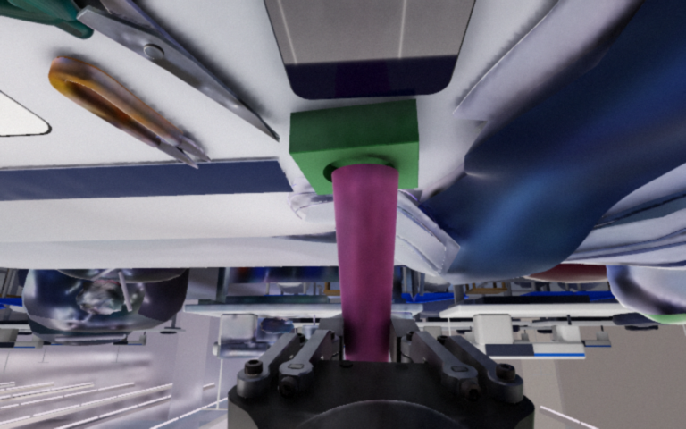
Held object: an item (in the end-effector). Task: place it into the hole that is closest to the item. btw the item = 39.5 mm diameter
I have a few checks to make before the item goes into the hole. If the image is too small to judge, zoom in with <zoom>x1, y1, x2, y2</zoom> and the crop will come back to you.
<zoom>210, 10, 550, 350</zoom>
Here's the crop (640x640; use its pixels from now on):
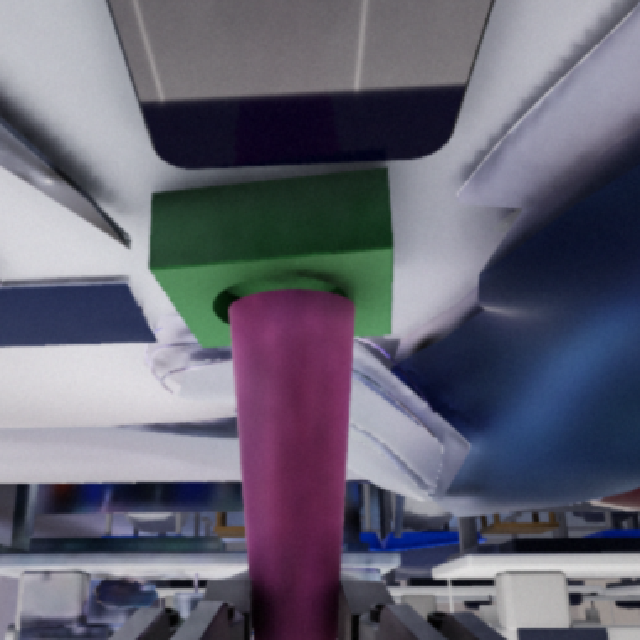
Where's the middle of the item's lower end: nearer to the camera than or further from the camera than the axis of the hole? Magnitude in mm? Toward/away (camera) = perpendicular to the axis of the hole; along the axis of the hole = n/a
nearer, 4 mm
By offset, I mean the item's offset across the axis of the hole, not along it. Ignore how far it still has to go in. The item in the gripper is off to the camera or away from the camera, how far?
To the camera, 4 mm.
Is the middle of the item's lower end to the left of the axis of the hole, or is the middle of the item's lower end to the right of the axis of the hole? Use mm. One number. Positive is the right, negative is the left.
3
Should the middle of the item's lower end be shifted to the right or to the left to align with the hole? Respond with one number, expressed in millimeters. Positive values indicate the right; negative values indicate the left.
-3
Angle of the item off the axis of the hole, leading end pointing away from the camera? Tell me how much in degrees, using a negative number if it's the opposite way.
-5.9
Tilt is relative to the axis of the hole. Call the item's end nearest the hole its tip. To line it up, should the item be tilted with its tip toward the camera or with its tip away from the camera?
Tilt it 5.9° with its tip away from the camera.
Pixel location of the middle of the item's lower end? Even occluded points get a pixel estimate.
(291, 310)
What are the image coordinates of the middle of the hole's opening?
(281, 307)
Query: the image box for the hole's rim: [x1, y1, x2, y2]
[213, 275, 350, 333]
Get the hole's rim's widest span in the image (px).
137 px
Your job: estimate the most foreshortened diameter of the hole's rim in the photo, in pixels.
58 px
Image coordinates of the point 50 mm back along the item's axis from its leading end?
(292, 470)
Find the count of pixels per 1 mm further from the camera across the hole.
1.3
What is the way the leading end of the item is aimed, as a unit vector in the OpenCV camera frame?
[0.01, -0.98, 0.22]
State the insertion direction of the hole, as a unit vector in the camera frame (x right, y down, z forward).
[0.00, -0.95, 0.32]
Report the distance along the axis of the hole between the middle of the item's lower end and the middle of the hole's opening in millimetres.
3 mm
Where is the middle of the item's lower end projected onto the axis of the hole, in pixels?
(281, 315)
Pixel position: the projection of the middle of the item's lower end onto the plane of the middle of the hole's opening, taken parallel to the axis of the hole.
(291, 302)
